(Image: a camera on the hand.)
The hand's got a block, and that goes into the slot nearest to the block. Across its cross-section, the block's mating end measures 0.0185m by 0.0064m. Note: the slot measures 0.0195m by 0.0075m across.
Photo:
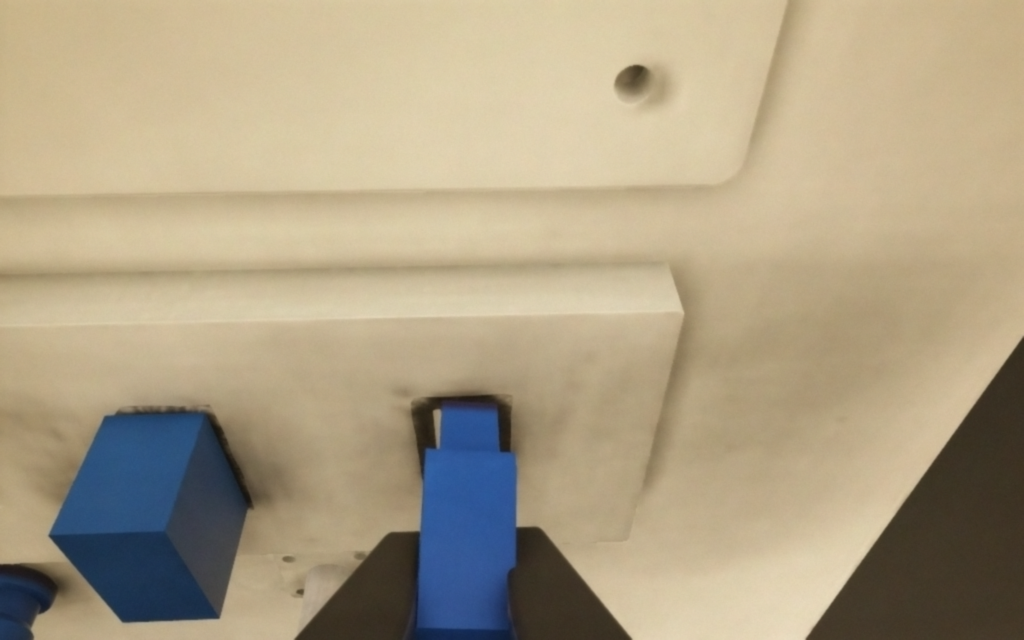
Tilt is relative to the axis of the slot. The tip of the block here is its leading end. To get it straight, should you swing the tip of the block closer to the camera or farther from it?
closer
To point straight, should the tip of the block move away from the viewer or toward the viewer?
toward
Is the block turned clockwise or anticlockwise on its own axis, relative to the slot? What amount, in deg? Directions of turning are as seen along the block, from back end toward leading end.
Clockwise, 6.3 degrees
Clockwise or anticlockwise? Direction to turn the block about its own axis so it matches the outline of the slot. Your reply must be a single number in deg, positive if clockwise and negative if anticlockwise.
-6.3
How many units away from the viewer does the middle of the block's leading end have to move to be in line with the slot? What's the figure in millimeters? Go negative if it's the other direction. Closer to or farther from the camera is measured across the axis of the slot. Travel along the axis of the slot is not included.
4.7
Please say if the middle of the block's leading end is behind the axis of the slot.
No
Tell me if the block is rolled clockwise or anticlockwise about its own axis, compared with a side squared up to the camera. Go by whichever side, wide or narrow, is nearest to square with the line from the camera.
Clockwise
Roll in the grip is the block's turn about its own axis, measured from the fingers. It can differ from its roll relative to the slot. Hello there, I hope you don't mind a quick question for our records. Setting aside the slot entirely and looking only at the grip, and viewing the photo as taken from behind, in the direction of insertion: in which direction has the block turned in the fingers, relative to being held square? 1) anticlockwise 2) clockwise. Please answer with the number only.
2
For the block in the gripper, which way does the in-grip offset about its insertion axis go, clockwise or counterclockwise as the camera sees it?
clockwise
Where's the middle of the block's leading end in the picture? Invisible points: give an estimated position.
[463, 461]
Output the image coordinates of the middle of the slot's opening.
[464, 455]
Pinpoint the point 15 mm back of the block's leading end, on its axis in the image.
[462, 559]
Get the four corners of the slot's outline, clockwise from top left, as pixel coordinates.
[431, 409], [492, 407], [493, 495], [440, 497]
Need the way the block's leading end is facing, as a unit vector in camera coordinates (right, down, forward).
[-0.05, -0.52, 0.85]
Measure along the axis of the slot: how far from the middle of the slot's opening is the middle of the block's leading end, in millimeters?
4.2 mm
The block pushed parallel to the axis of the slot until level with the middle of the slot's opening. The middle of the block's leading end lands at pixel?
[463, 433]
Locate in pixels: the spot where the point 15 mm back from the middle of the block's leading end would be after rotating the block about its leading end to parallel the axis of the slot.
[463, 577]
